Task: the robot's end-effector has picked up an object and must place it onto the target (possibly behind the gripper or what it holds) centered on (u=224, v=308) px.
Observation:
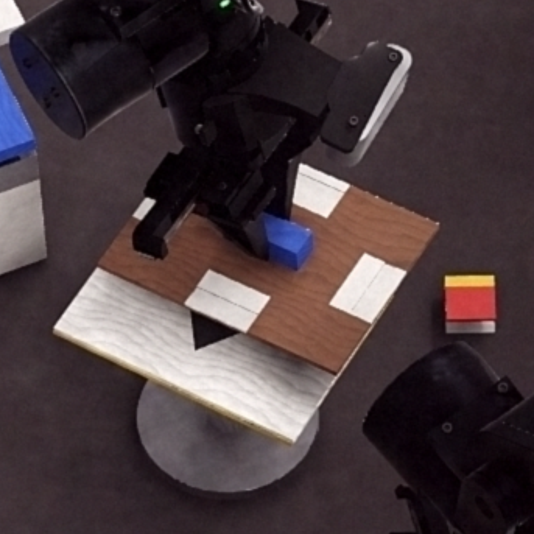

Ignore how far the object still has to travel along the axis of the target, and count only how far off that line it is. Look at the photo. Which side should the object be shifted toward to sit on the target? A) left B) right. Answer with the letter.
A
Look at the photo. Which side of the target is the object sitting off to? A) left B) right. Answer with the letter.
B
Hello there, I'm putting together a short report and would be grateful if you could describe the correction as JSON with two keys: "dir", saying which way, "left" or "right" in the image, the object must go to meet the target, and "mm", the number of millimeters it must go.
{"dir": "left", "mm": 23.5}
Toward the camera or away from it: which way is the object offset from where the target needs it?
Away
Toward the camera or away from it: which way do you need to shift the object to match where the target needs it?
Toward
